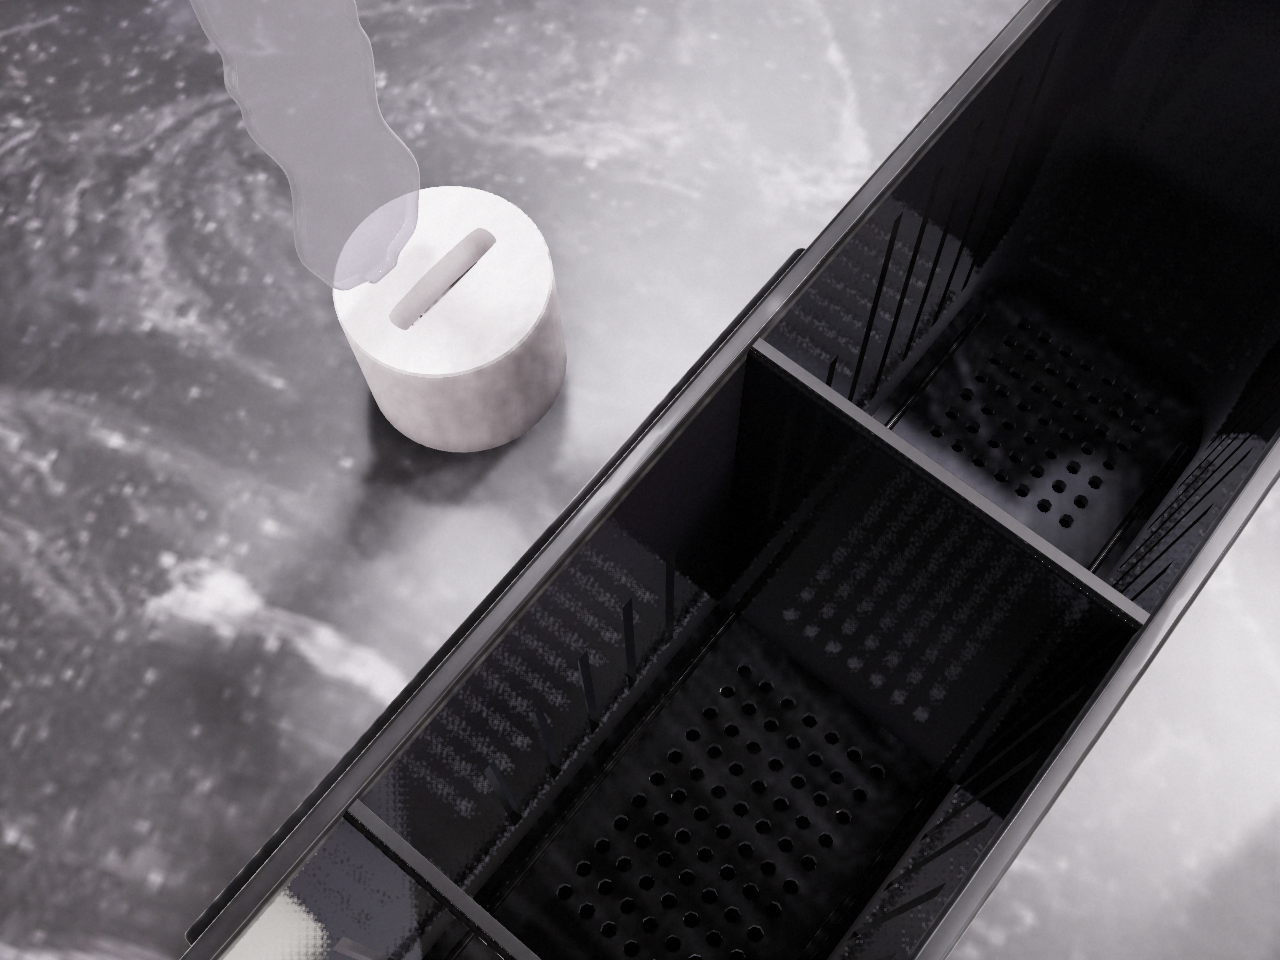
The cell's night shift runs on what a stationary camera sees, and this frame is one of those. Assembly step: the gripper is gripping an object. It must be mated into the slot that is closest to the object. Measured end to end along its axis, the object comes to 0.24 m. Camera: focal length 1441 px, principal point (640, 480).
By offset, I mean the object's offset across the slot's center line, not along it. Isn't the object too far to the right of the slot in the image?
No
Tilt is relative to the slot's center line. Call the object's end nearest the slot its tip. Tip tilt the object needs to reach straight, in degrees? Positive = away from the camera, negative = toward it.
+11°
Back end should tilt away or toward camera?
toward
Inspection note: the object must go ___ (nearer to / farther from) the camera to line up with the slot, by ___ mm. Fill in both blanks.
Nearer to, 3.7 mm
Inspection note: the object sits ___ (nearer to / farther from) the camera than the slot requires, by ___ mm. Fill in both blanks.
Farther from, 3.7 mm
